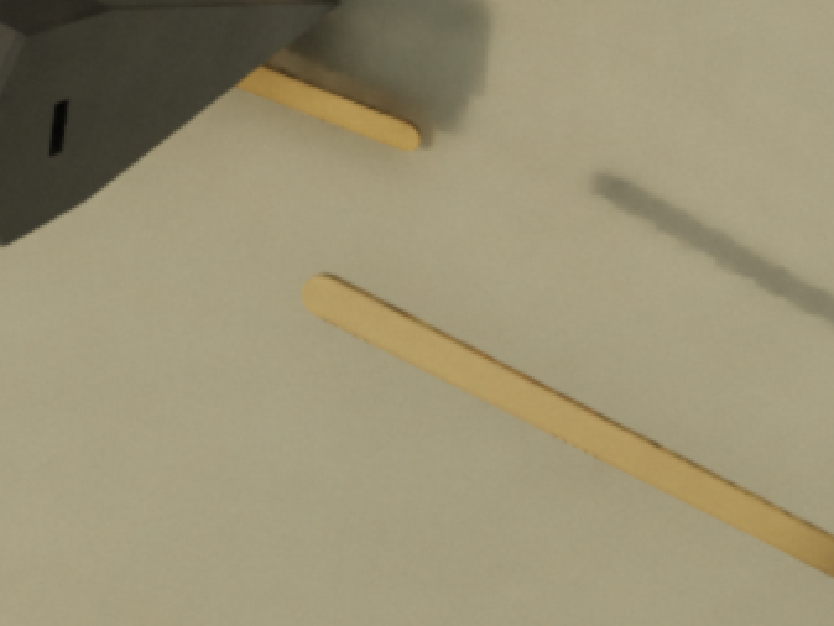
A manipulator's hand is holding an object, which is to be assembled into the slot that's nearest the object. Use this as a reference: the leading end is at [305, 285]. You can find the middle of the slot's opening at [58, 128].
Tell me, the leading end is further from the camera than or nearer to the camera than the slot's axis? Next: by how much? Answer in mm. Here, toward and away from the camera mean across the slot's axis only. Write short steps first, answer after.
Leading end at [305, 285], slot at [58, 128]
Gap along the axis ≈ 22.1 mm
Pushed straight in, it lands at [56, 178]
Its miss has a component of 19.4 px further from the camera
Scale that way ≈ 5.49 px/mm
Offset = 19.4 / 5.49 = 3.5 mm
Answer: Further, 3.5 mm
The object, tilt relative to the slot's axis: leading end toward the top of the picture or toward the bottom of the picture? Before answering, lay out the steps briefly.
Leading end at [305, 285]
50 mm back along its center line: [729, 502]
If it were straight, that would be at [740, 470]
The difference has a component of 33.3 px toward the bottom of the picture
At about 8.07 px/mm, that's 33.3 / 8.07 = 4.1 mm
Its back end leans asin(4.1 / 50) = 5° that way, so its leading end points toward the top of the picture
Answer: Up
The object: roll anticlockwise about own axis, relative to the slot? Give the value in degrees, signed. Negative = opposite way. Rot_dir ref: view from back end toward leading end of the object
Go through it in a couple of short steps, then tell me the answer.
Across its leading end, its midline runs from [298, 303] to [313, 266]
Matched to the slot, that would run from [299, 302] to [311, 267]
So it's rolled about 9° clockwise
Answer: -9
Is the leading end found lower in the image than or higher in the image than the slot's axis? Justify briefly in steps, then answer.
Leading end at [305, 285], slot at [58, 128]
Gap along the axis ≈ 22.1 mm
Pushed straight in, it lands at [56, 178]
Its miss has a component of 47.3 px toward the bottom of the picture
Scale that way ≈ 10.52 px/mm
Offset = 47.3 / 10.52 = 4.5 mm
Answer: Lower
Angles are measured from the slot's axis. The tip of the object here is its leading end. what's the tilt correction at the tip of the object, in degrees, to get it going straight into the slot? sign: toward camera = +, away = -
+4°
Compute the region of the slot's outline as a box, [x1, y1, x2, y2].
[48, 98, 68, 158]
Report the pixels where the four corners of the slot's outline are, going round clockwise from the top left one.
[55, 104], [68, 98], [62, 151], [48, 158]
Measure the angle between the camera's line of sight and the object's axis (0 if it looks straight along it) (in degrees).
75 degrees
